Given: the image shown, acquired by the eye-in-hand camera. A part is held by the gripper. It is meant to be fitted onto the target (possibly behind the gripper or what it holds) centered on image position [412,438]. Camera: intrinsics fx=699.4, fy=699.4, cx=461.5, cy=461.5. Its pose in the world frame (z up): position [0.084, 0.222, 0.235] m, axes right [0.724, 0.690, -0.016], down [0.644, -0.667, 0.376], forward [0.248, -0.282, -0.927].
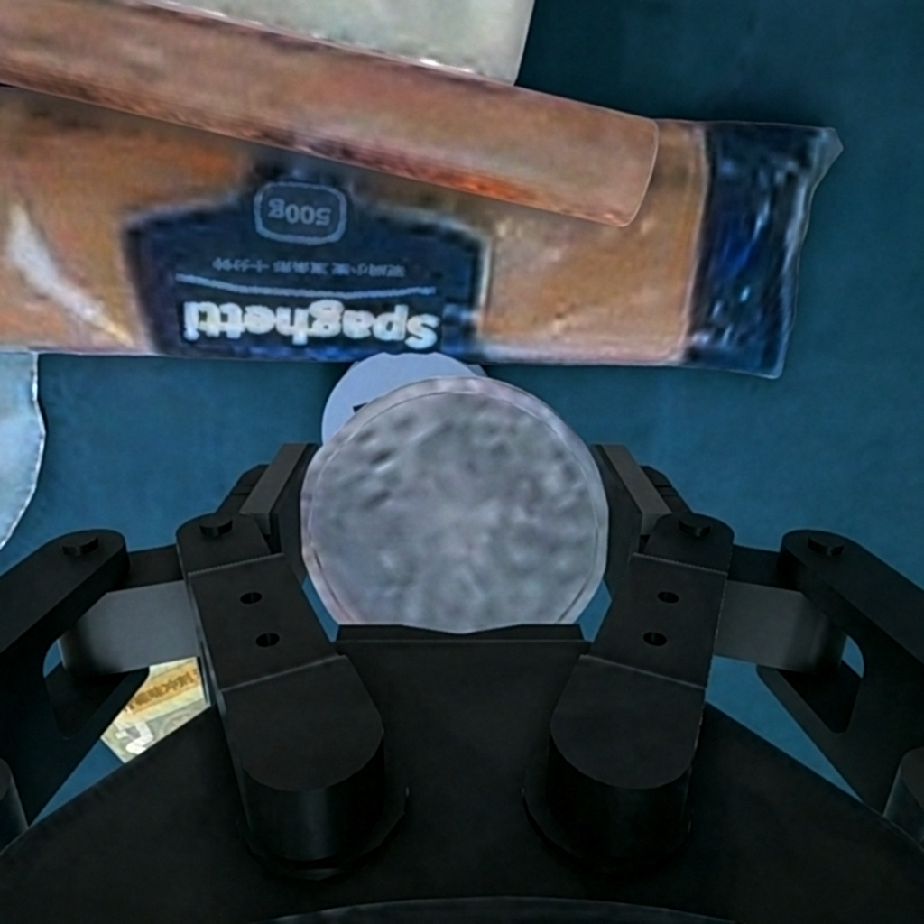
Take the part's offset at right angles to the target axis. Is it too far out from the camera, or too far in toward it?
Too far in toward the camera, 16 mm.
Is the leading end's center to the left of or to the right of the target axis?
right
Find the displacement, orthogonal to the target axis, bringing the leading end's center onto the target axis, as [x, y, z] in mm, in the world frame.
[-2.4, -20.6, 0.0]
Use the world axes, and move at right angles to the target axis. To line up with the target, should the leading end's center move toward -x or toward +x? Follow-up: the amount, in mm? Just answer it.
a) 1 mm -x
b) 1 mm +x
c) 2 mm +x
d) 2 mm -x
d
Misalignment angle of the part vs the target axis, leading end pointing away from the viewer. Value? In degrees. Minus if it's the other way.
+11
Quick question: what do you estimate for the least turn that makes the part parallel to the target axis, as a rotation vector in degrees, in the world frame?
[10, 6, 0]
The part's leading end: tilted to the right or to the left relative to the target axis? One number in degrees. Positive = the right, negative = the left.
0
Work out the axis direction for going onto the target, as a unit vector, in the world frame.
[0.00, 0.00, -1.00]
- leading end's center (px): (453, 524)
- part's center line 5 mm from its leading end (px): (453, 531)
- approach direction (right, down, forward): [0.02, -0.38, 0.93]
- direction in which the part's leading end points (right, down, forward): [-0.02, -0.19, 0.98]
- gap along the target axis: 87 mm
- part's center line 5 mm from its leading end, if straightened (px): (453, 535)
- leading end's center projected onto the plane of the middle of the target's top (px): (461, 399)
